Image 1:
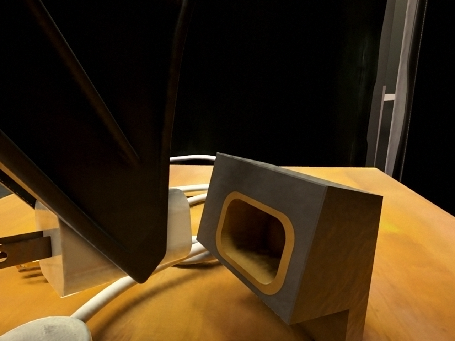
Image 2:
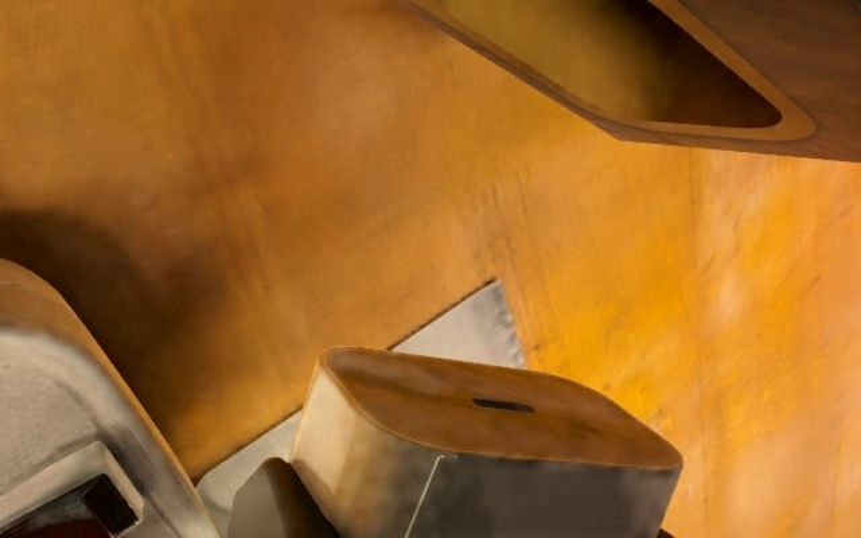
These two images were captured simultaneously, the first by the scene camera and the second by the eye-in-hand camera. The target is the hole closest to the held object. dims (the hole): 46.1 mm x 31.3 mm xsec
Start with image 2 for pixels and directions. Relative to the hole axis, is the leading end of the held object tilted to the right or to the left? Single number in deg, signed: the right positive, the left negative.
+1.3
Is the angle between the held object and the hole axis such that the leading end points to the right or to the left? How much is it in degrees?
Right, 1.3 degrees
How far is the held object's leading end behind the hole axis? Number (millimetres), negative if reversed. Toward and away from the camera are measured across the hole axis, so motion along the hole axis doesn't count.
-8.1
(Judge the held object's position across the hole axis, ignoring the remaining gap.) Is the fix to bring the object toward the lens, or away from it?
Away from the lens, 8.1 mm.
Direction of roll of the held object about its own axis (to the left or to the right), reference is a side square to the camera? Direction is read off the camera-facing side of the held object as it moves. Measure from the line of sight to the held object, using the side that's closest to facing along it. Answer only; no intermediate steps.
Right
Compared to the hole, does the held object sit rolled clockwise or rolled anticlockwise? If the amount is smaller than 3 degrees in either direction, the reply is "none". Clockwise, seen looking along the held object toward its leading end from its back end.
Anticlockwise
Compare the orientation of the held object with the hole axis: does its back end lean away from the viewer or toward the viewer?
Away
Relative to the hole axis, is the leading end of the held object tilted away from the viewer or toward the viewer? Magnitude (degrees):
Toward, 13.7 degrees
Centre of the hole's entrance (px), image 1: (248, 237)
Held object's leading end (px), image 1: (162, 219)
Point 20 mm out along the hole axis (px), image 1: (215, 237)
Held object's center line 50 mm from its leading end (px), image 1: (13, 249)
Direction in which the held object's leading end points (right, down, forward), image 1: [0.73, -0.06, 0.68]
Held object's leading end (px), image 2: (503, 405)
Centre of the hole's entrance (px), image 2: (611, 60)
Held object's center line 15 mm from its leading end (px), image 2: (465, 520)
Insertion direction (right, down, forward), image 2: [0.30, -0.95, 0.04]
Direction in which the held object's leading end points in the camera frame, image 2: [0.29, -0.94, -0.20]
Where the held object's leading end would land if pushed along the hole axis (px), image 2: (616, 39)
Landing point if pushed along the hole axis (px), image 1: (243, 223)
